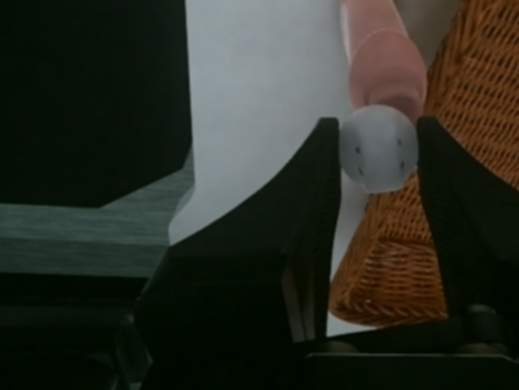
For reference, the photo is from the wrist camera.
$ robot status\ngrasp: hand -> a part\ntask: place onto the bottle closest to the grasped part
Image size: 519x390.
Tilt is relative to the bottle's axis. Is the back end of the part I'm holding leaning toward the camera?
Yes.
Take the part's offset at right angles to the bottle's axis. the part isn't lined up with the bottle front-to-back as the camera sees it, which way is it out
back, away from the camera
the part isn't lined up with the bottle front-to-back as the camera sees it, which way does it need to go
forward, toward the camera
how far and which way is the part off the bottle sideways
9.9 mm left
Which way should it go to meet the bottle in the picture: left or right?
Right
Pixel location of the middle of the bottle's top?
(397, 113)
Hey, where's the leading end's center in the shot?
(377, 144)
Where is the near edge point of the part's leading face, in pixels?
(366, 105)
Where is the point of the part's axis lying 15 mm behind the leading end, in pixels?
(380, 158)
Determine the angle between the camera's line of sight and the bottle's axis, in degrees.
37°
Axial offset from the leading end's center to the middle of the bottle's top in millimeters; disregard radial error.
8.4 mm
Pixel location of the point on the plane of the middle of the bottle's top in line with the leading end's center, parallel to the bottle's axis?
(373, 129)
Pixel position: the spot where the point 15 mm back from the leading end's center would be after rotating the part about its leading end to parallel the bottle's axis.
(383, 175)
